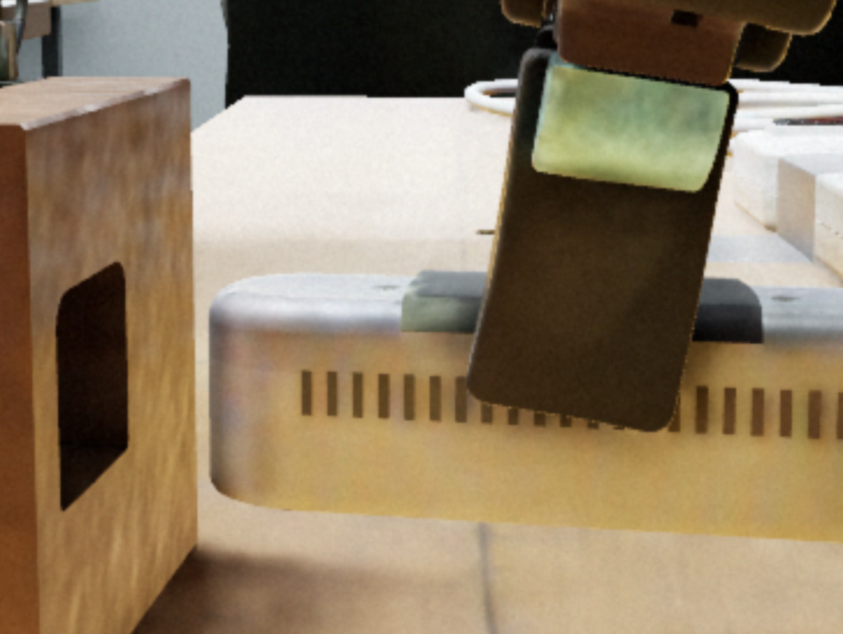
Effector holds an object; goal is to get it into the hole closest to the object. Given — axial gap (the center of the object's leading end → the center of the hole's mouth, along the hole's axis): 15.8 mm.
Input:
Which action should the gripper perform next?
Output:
Shift the object 3 mm away from the viewer. Then push it straight in.

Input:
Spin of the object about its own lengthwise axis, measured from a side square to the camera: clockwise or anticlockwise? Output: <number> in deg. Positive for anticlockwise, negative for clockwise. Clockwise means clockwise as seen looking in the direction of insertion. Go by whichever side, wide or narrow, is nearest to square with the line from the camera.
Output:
+14
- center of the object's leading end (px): (211, 383)
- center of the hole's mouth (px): (94, 378)
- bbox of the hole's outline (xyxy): [54, 255, 129, 516]
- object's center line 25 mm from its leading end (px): (418, 391)
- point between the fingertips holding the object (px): (563, 364)
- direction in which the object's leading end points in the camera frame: [-0.98, -0.01, 0.20]
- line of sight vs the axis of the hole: 71°
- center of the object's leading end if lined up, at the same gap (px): (217, 385)
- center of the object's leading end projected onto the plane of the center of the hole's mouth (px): (87, 376)
